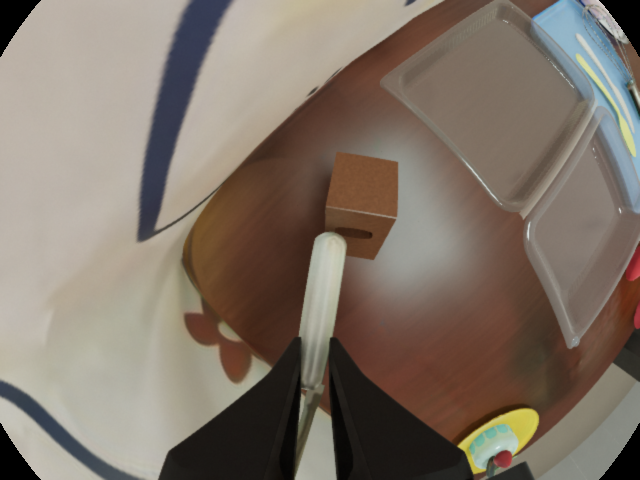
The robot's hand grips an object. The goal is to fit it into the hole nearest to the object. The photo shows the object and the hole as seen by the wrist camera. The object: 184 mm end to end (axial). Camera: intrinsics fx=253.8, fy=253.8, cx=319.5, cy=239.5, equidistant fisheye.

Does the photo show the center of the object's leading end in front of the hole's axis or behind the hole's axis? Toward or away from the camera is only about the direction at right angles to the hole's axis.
behind
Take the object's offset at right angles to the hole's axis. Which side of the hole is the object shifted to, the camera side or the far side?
The far side, 2.0 mm.
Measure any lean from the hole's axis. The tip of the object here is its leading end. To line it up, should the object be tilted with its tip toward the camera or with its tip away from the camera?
Tilt it 11.1° with its tip toward the camera.
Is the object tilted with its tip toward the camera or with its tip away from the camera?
It's tilted 11.1° with its tip away from the camera.
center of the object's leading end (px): x=332, y=233
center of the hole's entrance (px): x=353, y=233
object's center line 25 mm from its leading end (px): x=325, y=274
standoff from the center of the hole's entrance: 1.3 mm
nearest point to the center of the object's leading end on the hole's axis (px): x=353, y=235
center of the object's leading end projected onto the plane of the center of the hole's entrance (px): x=332, y=231
